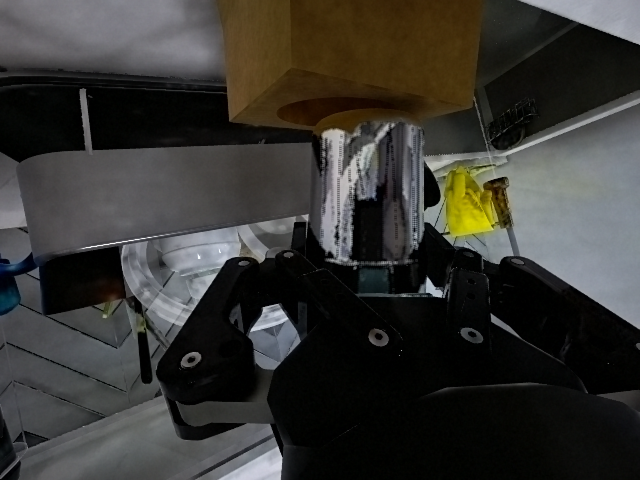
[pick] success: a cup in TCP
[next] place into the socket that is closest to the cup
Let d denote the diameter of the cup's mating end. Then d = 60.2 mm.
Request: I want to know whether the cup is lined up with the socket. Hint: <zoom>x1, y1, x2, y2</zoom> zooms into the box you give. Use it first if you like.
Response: <zoom>230, 0, 530, 300</zoom>
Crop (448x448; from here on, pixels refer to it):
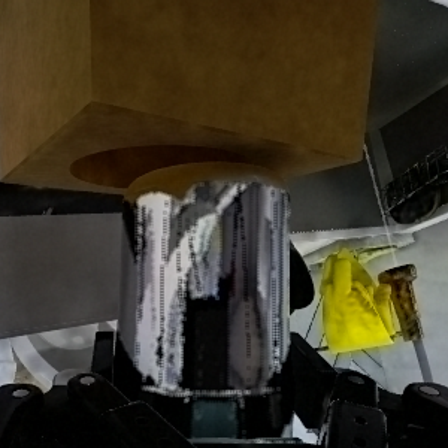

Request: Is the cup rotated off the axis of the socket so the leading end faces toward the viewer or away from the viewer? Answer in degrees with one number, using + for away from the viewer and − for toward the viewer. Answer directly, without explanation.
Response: 4

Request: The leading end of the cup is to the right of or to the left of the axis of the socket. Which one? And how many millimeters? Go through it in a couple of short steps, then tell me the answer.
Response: Leading end at [203, 185], socket at [160, 172]
Gap along the axis ≈ 4.8 mm
Pushed straight in, it lands at [204, 170]
Its miss has a component of 44.2 px to the right
Scale that way ≈ 2.83 px/mm
Offset = 44.2 / 2.83 = 15.6 mm
So: right, 15.6 mm
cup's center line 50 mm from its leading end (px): [200, 325]
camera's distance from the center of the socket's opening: 16.1 cm
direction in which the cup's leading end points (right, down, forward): [0.00, -0.99, -0.13]
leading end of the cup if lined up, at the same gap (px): [160, 186]
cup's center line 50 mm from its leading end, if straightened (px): [199, 325]
